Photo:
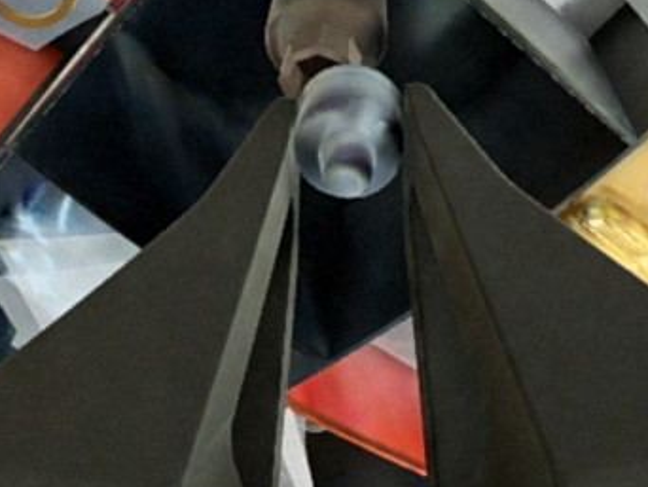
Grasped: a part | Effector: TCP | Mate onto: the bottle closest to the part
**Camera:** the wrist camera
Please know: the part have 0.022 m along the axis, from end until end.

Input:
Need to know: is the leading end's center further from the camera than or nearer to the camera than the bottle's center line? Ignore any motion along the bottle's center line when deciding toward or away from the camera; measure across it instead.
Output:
further
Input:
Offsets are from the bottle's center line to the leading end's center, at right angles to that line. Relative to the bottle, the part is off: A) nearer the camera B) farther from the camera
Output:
B
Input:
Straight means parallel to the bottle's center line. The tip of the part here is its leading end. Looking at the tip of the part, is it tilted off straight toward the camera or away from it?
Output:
Away
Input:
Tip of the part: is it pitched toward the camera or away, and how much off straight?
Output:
Away, 11°
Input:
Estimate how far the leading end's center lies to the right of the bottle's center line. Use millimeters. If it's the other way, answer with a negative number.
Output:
6
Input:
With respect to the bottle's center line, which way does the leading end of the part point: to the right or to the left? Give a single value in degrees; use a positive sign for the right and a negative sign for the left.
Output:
0
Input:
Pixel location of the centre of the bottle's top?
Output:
(318, 81)
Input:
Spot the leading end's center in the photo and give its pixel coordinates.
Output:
(351, 116)
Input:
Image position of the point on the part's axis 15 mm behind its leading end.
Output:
(349, 156)
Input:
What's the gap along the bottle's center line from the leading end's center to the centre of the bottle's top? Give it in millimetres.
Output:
6 mm
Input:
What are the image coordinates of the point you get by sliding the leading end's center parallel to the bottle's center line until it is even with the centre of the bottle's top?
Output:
(353, 96)
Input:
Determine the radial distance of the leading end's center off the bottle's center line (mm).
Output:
6
